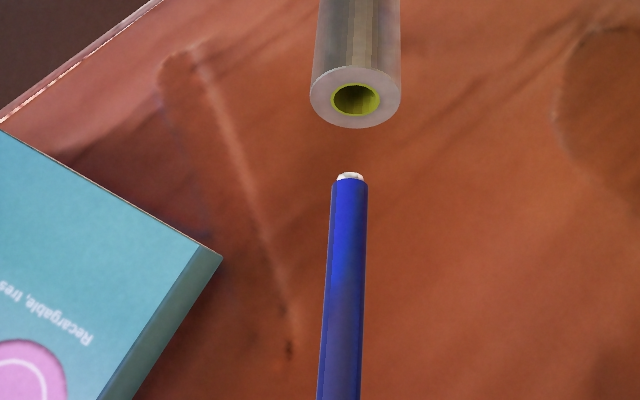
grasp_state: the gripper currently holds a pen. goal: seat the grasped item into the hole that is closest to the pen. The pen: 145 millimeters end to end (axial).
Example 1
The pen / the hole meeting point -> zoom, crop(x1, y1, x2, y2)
crop(220, 0, 540, 320)
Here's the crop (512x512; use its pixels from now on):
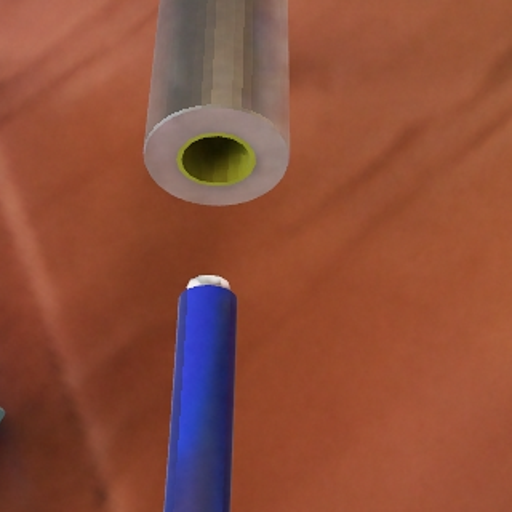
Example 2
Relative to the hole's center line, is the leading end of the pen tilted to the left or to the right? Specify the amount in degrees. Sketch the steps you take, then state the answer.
Leading end at [209, 285]
30 mm back along its center line: [198, 466]
If it were straight, that would be at [200, 462]
The difference has a component of 2.4 px to the left
At about 6.98 px/mm, that's 2.4 / 6.98 = 0.3 mm
Its back end leans asin(0.3 / 30) = 1° that way, so its leading end points to the right
=> right, 1°
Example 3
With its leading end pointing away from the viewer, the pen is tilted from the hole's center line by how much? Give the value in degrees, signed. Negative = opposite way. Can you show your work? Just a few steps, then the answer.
Leading end at [209, 285]
30 mm back along its center line: [198, 466]
If it were straight, that would be at [200, 462]
The difference has a component of 4.1 px away from the viewer
At about 2.4 px/mm, that's 4.1 / 2.4 = 1.7 mm
Its back end leans asin(1.7 / 30) = 3° that way, so its leading end points toward the viewer
=> -3
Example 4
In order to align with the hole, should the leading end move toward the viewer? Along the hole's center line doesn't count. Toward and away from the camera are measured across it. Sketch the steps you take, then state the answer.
Leading end at [209, 285], hole at [215, 160]
Gap along the axis ≈ 33.2 mm
Pushed straight in, it lands at [216, 132]
Its miss has a component of 28.4 px toward the viewer
Scale that way ≈ 3.71 px/mm
Offset = 28.4 / 3.71 = 7.7 mm
=> no
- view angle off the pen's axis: 61°
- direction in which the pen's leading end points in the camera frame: [0.08, -0.89, 0.45]
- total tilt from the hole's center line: 3°
